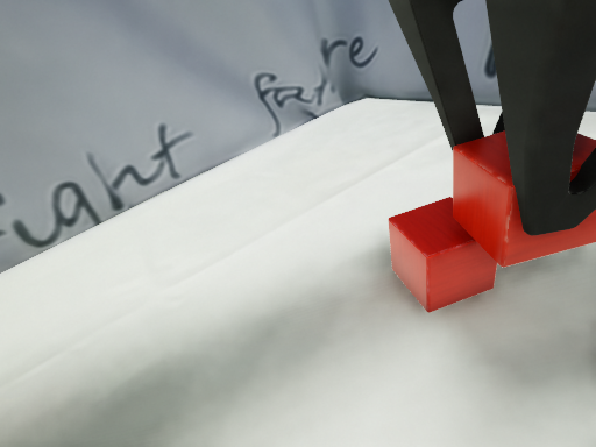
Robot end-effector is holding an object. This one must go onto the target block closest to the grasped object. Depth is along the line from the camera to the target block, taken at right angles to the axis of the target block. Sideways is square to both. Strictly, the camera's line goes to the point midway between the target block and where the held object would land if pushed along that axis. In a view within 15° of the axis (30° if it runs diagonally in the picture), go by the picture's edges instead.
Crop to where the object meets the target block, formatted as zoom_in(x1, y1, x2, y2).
zoom_in(246, 30, 596, 380)
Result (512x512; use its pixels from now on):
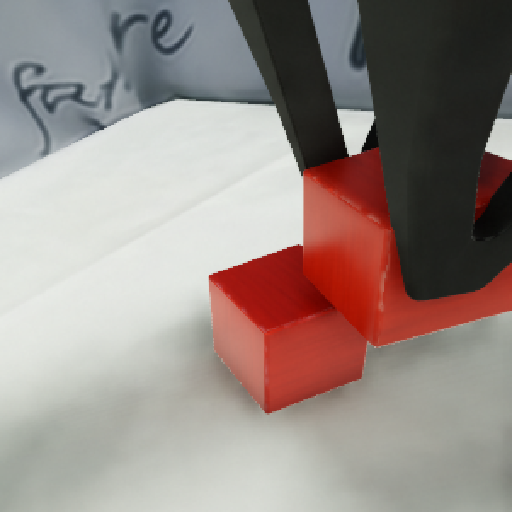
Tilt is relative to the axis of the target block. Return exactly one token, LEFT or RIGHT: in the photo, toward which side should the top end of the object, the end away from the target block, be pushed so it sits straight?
RIGHT
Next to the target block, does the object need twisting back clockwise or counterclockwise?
counterclockwise
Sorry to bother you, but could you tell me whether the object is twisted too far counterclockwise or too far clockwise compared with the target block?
Clockwise
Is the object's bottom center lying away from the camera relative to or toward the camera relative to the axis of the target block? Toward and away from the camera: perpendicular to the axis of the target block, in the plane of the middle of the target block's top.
Toward
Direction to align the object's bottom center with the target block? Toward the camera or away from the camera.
Away
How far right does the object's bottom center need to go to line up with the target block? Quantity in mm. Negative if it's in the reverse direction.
-25.8
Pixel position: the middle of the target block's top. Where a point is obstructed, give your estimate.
[284, 282]
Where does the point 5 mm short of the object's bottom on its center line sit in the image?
[400, 273]
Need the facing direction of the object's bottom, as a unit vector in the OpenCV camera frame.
[0.26, 0.79, 0.55]
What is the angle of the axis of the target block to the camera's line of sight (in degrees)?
55 degrees
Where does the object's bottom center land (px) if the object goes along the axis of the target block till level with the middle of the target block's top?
[395, 301]
